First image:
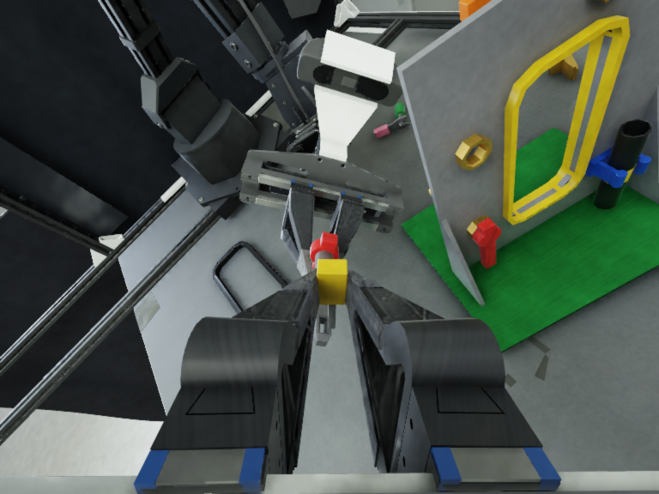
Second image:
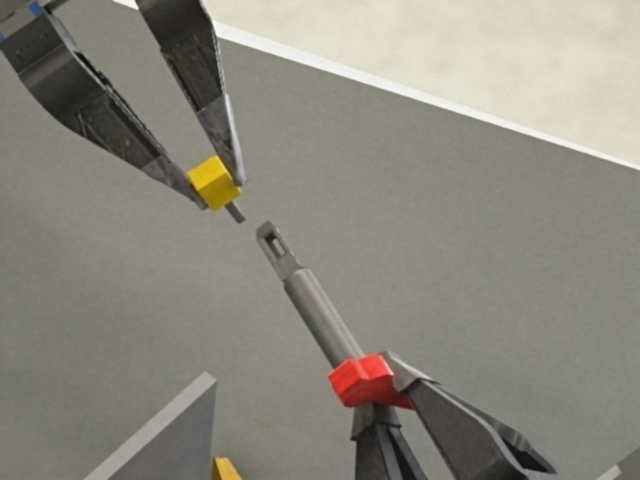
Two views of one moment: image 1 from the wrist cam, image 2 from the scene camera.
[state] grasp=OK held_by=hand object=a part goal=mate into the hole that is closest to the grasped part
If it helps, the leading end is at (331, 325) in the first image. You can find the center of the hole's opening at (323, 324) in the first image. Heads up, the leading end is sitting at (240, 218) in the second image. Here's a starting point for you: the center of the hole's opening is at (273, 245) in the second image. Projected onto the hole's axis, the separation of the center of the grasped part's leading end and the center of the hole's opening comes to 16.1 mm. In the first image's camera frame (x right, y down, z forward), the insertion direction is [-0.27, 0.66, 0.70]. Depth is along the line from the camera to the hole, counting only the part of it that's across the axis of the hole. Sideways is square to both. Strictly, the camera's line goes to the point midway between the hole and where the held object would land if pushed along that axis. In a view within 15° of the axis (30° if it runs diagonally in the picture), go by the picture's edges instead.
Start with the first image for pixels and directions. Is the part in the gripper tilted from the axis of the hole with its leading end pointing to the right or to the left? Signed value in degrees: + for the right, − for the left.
14
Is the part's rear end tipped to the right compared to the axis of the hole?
no
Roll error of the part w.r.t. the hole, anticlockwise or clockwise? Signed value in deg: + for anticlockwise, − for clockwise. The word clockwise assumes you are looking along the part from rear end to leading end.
0
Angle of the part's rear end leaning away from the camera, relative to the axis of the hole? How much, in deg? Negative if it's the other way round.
-7
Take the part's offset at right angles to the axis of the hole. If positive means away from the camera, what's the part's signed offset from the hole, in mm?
-8.5 mm
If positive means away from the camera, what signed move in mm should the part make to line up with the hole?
+8.5 mm
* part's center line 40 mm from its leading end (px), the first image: (332, 278)
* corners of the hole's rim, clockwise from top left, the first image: (320, 316), (327, 317), (327, 333), (319, 331)
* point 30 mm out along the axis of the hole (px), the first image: (339, 295)
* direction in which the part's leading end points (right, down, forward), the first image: [0.00, 0.68, 0.73]
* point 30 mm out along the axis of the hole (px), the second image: (236, 233)
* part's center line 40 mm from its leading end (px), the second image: (212, 180)
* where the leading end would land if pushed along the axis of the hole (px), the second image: (260, 224)
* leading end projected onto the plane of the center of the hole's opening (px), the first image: (323, 339)
